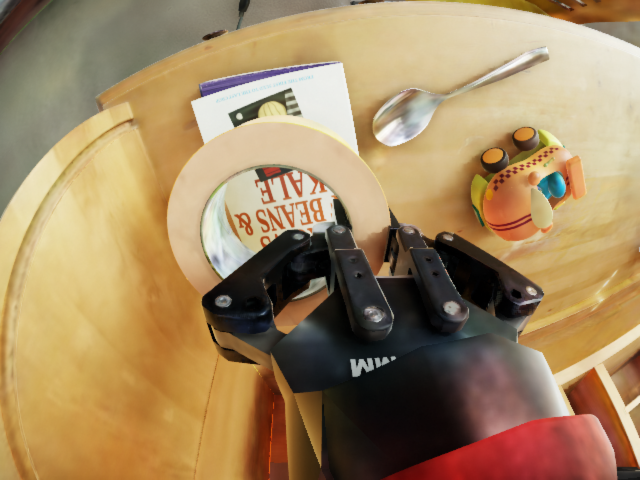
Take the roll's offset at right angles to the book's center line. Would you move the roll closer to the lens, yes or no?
No
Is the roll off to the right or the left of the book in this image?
The left
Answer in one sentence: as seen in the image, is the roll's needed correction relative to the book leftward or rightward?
Its needed correction is rightward.
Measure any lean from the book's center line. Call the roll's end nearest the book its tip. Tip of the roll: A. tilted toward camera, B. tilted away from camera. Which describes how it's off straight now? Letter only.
B
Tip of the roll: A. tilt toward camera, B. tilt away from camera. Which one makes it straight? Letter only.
A
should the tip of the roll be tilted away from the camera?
no
